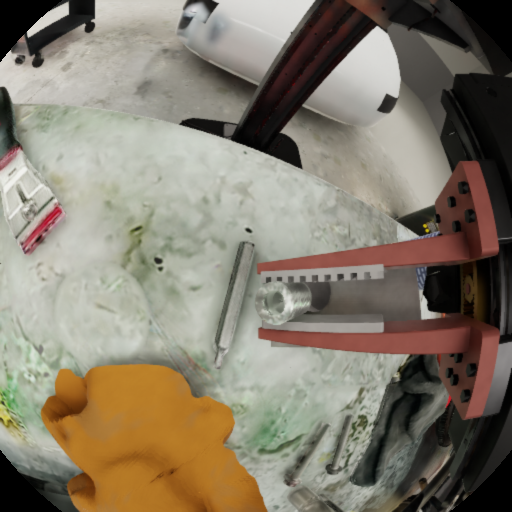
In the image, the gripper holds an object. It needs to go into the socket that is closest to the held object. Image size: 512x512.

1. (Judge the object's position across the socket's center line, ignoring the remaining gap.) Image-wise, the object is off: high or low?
Low
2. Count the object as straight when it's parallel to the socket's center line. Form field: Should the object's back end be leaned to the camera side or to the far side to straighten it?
The back end should be leaned 8° to the far side.
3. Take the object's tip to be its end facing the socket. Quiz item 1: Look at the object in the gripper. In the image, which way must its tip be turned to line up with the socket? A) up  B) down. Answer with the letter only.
B
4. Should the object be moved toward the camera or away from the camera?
toward the camera
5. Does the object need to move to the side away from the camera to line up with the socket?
No
